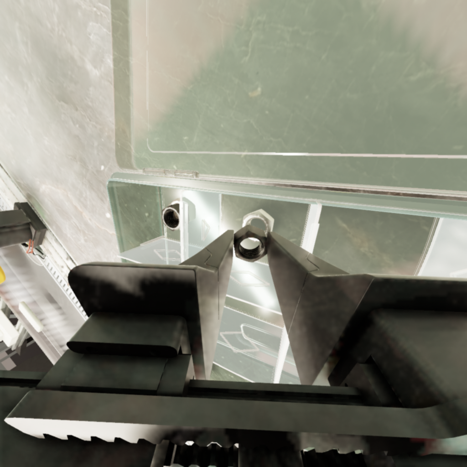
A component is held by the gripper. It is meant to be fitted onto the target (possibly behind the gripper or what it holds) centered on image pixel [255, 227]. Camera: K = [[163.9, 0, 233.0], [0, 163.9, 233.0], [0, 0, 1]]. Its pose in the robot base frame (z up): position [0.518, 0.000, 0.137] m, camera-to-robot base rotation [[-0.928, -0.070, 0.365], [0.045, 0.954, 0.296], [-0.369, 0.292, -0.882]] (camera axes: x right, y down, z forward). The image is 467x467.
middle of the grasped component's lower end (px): (249, 239)
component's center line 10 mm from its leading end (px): (250, 247)
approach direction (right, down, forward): [0.37, -0.29, 0.88]
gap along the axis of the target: 17.7 mm
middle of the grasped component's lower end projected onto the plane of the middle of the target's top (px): (255, 232)
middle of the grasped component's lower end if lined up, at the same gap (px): (249, 234)
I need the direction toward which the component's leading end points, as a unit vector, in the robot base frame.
[0.34, -0.17, -0.93]
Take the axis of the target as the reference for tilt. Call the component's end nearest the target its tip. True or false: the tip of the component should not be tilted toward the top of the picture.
True
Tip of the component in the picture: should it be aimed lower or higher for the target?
lower
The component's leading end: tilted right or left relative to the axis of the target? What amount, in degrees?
20 degrees left
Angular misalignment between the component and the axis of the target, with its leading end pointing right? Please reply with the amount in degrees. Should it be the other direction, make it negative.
-20
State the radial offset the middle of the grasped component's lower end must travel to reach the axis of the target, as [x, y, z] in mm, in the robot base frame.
[0.1, -3.6, 0.0]
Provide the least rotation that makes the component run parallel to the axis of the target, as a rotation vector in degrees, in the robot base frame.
[10, 20, 0]
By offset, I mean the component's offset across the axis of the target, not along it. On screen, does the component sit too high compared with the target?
No
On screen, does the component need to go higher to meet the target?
Yes
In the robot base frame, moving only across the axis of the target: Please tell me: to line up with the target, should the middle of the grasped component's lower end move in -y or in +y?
-y
